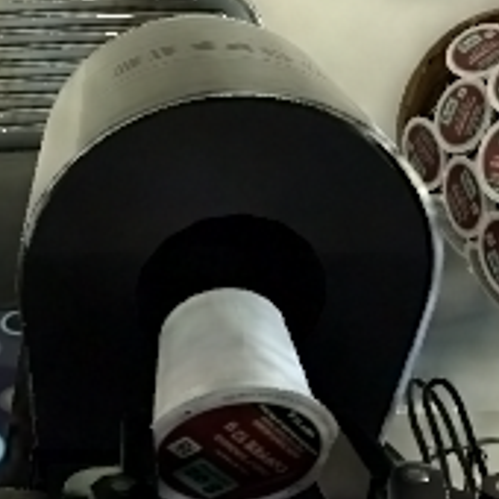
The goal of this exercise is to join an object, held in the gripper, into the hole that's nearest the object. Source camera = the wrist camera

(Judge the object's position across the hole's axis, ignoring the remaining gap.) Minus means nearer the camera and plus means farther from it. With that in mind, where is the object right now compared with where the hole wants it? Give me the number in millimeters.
+8.9 mm
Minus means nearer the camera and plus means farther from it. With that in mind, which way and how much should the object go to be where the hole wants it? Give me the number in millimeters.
-8.9 mm
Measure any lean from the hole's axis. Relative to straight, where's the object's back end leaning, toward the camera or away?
It's leaning away from the camera.
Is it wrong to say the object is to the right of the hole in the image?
Yes
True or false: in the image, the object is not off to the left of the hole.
False
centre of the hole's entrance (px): [231, 299]
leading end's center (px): [221, 332]
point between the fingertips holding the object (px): [234, 441]
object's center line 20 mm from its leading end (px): [229, 383]
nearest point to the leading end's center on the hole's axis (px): [233, 305]
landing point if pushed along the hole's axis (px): [220, 327]
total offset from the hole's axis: 10.2 mm
